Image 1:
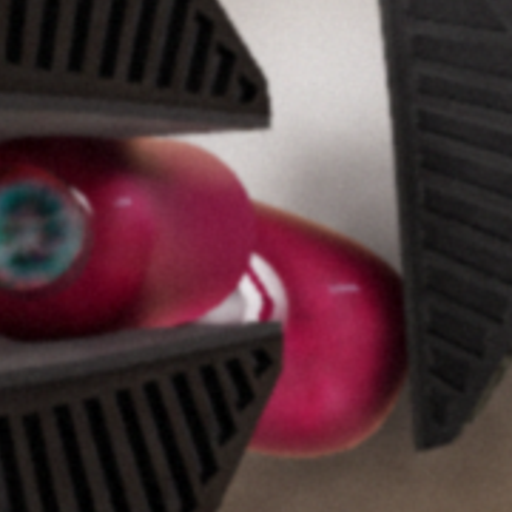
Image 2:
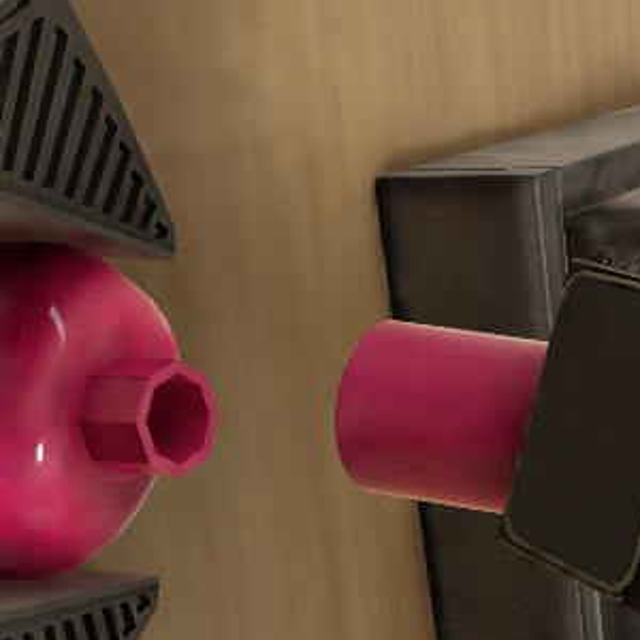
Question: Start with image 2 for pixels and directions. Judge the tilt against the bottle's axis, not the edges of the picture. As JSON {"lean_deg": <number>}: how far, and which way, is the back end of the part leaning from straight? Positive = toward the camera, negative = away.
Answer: {"lean_deg": -5}

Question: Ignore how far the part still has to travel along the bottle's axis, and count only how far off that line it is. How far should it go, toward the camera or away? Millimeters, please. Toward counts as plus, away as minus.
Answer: -6.1 mm

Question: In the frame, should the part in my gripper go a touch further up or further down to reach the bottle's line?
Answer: down

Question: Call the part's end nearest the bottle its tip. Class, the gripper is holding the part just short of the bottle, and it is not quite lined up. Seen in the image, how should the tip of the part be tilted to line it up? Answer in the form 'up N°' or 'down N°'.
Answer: down 5°
